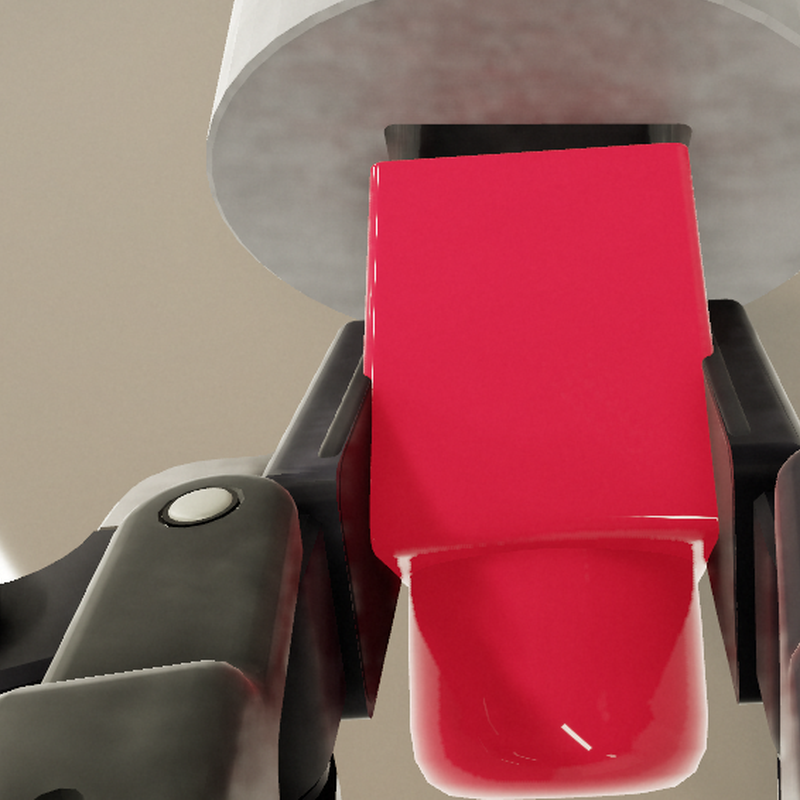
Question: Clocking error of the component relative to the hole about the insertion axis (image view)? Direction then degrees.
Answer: CCW 4 deg

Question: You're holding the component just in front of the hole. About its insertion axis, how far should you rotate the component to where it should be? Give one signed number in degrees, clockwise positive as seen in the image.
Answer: +4°

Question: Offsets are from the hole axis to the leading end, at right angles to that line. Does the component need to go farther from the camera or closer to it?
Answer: Farther from the camera, by 6.2 mm.

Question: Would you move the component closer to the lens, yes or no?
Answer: No

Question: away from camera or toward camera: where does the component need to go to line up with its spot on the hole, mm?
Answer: away from camera, 6.2 mm

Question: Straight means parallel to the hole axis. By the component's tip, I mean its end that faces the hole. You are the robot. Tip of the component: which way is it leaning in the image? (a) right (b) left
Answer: b

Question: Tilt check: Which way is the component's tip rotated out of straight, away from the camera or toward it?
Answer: The tip is rotated 5° toward the camera.

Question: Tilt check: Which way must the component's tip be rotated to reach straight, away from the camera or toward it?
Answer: The tip must be rotated 5° away from the camera.

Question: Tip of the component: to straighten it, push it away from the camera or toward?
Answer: Away
